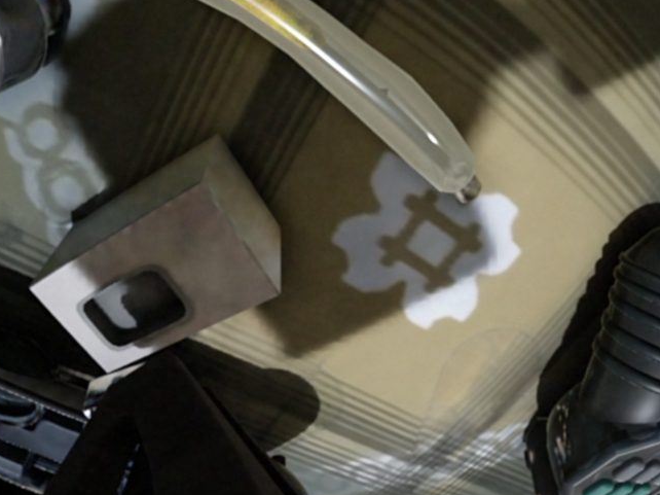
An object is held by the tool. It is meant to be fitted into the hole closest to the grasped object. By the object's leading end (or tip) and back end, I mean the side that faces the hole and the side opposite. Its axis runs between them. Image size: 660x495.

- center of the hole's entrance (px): (132, 309)
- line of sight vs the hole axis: 39.0 degrees
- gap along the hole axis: 19 mm
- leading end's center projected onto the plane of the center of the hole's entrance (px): (156, 327)
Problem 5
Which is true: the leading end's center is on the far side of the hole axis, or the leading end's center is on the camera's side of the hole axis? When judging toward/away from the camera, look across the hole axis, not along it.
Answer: far side
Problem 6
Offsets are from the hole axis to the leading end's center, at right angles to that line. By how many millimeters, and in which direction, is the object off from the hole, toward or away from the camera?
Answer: 2 mm away from the camera
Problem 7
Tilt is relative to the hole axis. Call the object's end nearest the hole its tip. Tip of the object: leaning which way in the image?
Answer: Right
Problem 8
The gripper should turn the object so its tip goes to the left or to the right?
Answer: So the tip goes to the left.
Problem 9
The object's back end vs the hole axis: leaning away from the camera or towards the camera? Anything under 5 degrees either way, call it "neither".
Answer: away
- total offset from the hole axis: 7 mm
